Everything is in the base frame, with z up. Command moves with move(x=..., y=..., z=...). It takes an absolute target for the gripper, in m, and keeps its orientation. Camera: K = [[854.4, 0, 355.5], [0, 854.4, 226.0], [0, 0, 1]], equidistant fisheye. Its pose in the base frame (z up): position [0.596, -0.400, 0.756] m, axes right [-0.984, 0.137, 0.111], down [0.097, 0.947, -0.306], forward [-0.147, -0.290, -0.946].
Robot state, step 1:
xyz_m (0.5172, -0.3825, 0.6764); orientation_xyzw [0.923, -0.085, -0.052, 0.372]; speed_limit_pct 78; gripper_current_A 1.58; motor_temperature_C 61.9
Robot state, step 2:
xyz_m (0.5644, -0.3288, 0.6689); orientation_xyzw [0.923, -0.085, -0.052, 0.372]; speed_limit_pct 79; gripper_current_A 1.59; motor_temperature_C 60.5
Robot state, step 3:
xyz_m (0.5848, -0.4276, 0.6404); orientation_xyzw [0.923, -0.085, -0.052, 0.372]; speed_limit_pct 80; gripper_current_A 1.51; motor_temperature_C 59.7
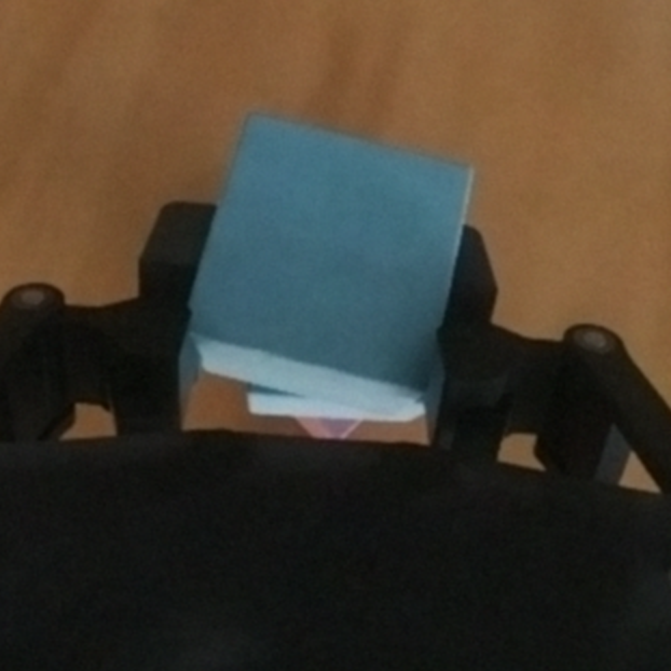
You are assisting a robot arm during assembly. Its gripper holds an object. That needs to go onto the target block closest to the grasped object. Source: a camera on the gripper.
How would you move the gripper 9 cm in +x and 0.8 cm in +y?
move(x=0.6748, y=-0.4196, z=0.6404)
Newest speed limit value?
80%
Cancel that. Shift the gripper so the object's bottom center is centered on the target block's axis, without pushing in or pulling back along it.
move(x=0.5805, y=-0.4269, z=0.6404)
